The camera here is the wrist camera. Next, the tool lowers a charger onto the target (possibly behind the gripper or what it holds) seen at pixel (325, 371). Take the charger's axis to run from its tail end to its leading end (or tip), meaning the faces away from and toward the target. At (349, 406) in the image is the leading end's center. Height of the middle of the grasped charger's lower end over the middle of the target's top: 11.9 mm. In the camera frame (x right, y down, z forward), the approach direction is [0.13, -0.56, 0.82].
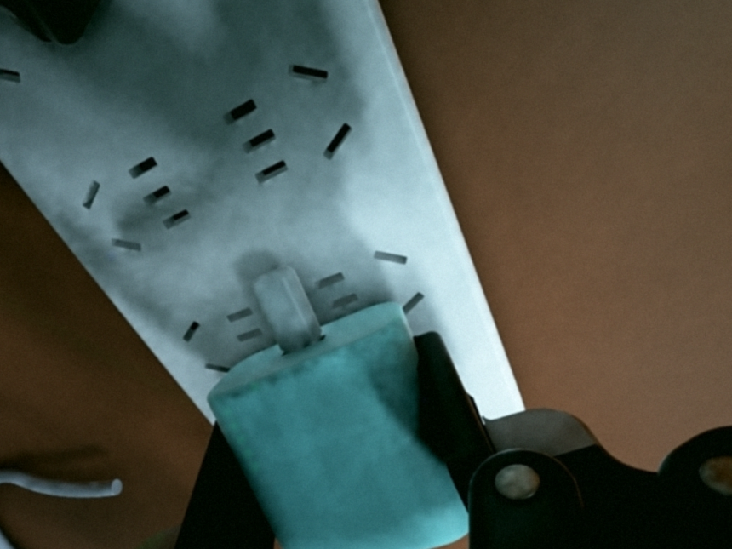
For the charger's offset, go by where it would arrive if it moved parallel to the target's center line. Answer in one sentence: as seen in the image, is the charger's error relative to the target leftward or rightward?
Its error is rightward.
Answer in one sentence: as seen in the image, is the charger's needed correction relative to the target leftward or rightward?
Its needed correction is leftward.
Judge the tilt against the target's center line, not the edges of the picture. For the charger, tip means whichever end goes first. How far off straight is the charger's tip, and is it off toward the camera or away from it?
21°, away from the camera
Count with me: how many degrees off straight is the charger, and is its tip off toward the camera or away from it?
21 degrees, away from the camera.
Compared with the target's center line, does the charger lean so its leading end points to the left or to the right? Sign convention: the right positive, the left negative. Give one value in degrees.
3
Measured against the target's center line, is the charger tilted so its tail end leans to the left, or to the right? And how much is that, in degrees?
left, 3°
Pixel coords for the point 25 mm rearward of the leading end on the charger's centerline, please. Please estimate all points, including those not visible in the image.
(340, 458)
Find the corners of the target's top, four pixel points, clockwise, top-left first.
(70, 259), (403, 86), (544, 466), (285, 515)
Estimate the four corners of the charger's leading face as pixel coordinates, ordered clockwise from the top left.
(251, 353), (382, 300), (450, 459), (321, 499)
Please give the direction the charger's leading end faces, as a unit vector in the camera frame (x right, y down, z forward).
[0.16, -0.22, 0.96]
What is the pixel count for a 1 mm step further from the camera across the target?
2.8
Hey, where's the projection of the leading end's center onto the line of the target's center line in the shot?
(320, 402)
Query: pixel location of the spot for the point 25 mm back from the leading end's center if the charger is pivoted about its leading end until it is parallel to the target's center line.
(342, 494)
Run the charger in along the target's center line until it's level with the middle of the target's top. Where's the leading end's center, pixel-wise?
(352, 374)
